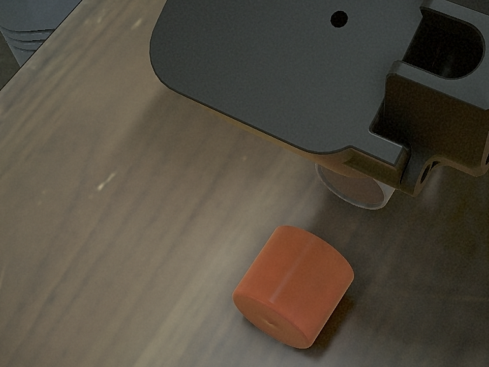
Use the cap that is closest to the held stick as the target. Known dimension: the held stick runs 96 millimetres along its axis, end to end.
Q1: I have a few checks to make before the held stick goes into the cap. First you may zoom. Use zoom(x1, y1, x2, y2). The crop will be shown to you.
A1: zoom(250, 90, 470, 310)
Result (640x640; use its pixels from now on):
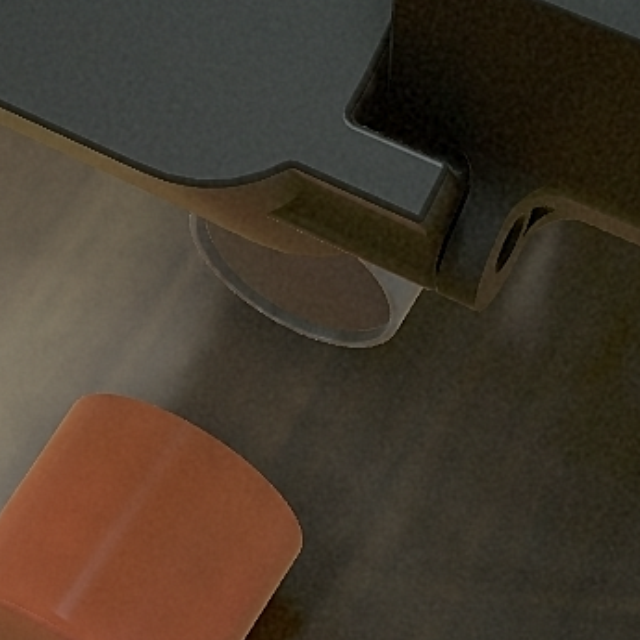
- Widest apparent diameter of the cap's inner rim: 251 px
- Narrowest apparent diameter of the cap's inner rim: 90 px
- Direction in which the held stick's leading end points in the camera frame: [-0.53, 0.75, -0.38]
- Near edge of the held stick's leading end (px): (321, 225)
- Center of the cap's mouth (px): (185, 478)
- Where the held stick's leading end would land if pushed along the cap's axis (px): (177, 444)
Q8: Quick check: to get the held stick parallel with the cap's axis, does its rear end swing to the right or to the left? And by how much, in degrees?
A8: 0.6° right
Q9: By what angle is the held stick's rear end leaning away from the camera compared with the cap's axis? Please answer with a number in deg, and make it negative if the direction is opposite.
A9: 0.1
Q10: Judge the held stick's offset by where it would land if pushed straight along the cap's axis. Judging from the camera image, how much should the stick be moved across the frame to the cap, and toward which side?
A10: 3 mm toward the right
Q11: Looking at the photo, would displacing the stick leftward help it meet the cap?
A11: No
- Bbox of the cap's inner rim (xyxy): [79, 398, 295, 554]
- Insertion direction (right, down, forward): [-0.54, 0.75, -0.38]
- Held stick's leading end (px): (291, 272)
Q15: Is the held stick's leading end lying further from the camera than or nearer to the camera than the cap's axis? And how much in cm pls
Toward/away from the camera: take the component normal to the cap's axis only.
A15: 0.6 cm nearer
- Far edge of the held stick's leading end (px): (263, 315)
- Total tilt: 0.6°
